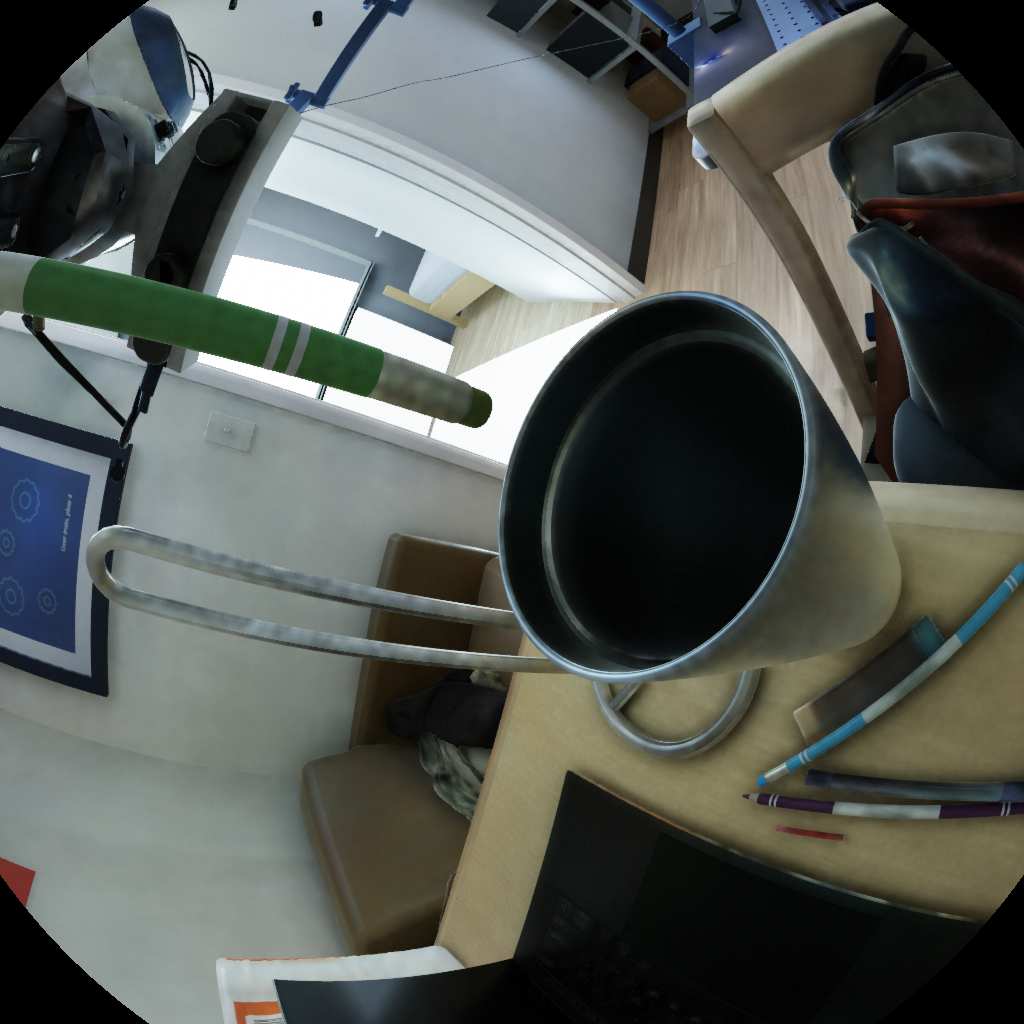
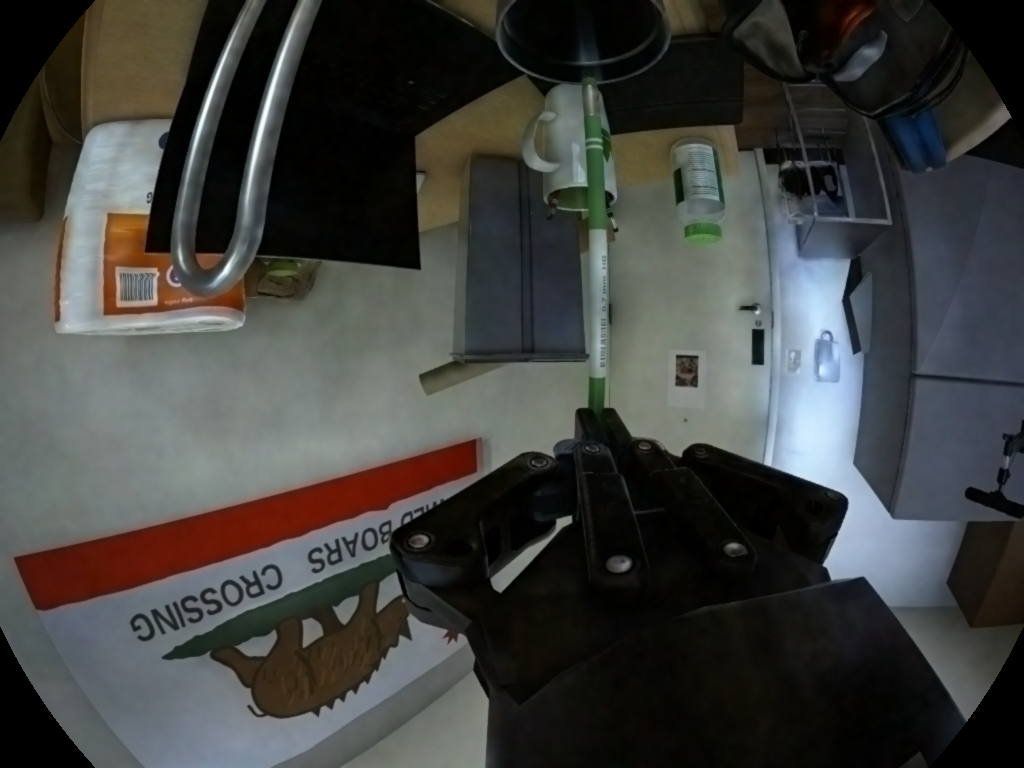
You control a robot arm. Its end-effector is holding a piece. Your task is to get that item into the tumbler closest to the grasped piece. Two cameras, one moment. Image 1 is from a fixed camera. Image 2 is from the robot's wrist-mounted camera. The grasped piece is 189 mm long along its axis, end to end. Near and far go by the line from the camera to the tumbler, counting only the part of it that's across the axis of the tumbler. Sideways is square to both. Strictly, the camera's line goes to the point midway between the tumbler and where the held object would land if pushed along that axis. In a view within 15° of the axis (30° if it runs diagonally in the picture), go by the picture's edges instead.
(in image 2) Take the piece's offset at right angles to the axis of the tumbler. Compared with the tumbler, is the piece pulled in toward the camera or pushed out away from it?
Pulled in

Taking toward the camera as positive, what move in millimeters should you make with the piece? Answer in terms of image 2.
-1.5 mm

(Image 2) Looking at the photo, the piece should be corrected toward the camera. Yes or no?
No

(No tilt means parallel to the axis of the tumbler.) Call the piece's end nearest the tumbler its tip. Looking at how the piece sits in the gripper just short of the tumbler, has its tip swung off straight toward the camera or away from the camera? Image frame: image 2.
Its tip has swung 10° toward the camera.
